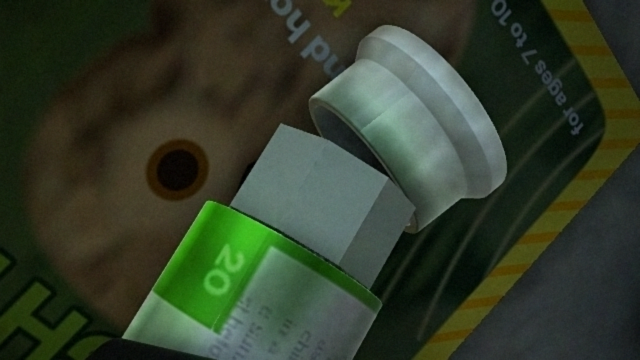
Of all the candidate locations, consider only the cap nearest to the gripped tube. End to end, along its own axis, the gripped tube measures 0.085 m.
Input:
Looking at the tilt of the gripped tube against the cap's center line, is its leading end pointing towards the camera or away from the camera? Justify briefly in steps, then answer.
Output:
If it were straight, the gripped tube would be seen about 79° from end-on
It's seen about 78° from end-on
Its tail end leans 79 - 78 = 1° towards the camera, so its leading end points away from the camera
=> away
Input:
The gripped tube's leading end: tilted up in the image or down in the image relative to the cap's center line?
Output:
up
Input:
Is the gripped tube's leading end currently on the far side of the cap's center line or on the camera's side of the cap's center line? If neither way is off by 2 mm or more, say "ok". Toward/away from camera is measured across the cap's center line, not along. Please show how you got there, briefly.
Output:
Leading end at [342, 169], cap at [361, 166]
Gap along the axis ≈ 6.1 mm
Pushed straight in, it lands at [375, 144]
Its miss has a component of 24.7 px towards the camera
Scale that way ≈ 1.48 px/mm
Offset = 24.7 / 1.48 = 16.7 mm
=> camera's side
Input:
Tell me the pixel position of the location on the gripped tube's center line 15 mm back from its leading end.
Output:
[290, 259]
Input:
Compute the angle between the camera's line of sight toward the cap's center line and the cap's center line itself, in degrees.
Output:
77
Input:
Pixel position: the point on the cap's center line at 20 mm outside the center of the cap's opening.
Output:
[267, 240]
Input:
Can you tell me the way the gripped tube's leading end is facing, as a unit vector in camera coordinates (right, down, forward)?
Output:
[0.50, -0.84, 0.19]
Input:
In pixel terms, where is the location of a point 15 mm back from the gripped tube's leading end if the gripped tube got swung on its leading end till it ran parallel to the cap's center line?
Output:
[260, 233]
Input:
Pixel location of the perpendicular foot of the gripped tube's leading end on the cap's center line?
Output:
[332, 188]
